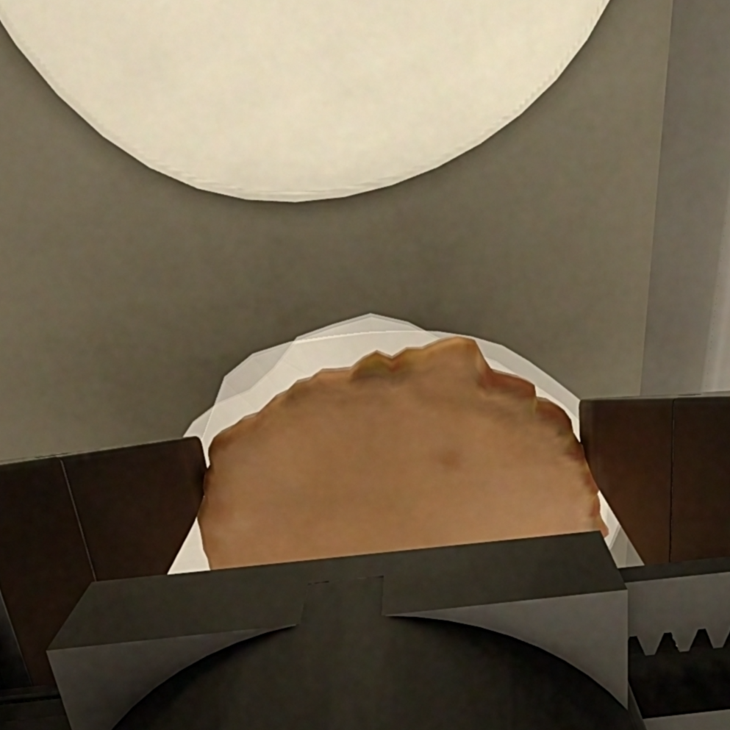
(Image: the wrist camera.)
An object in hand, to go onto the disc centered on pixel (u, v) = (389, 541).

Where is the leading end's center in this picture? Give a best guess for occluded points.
[399, 517]

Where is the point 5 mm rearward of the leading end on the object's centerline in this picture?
[400, 531]

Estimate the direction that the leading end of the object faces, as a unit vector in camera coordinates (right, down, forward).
[-0.08, -0.55, 0.83]

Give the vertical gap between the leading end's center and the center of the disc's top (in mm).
22

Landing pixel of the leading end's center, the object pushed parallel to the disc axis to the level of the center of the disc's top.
[389, 460]

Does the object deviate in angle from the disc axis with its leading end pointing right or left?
Right

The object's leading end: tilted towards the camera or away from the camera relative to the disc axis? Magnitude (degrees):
1.2° away

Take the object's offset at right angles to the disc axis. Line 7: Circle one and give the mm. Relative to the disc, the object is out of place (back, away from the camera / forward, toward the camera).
Forward, toward the camera, 28 mm

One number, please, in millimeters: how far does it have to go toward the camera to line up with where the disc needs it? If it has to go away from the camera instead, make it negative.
-28 mm

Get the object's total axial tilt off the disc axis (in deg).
6.4
